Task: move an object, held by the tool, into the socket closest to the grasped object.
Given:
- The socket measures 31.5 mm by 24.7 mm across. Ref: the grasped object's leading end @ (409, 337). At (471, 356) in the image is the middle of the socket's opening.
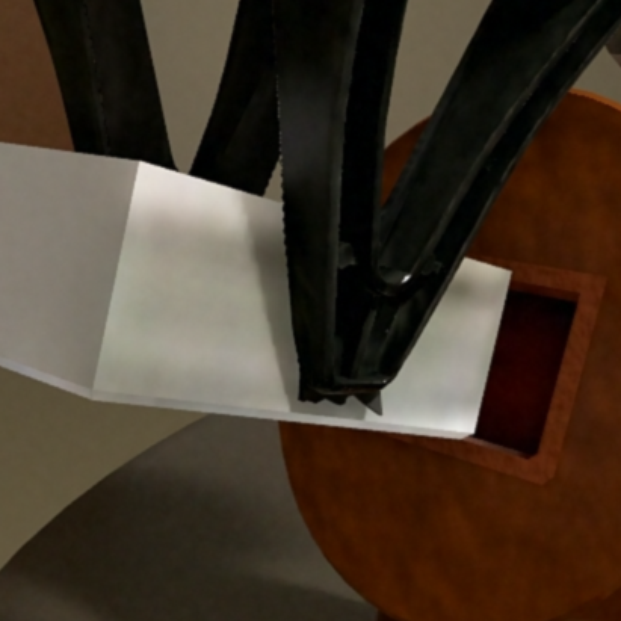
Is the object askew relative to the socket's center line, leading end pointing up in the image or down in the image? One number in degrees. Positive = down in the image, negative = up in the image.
-3
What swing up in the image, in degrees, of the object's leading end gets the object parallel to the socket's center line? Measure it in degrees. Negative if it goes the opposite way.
-3
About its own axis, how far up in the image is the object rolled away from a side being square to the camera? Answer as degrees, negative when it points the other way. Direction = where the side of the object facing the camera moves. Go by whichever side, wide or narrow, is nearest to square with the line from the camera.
-1
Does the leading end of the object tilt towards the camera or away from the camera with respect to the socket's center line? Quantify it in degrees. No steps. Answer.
away, 1°
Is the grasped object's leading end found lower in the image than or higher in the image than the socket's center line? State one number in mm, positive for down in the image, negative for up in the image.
0
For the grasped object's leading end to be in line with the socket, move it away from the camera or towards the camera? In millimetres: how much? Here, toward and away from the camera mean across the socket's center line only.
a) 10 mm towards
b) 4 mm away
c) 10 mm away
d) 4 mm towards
d
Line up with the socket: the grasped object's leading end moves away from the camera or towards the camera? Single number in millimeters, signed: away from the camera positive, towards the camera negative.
-4
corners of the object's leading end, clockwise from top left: (352, 243), (512, 271), (472, 441), (318, 395)
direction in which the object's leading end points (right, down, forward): [0.69, 0.08, 0.72]
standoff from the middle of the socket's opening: 11 mm
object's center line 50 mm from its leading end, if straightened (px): (140, 261)
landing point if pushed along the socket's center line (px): (453, 350)
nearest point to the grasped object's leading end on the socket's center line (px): (427, 344)
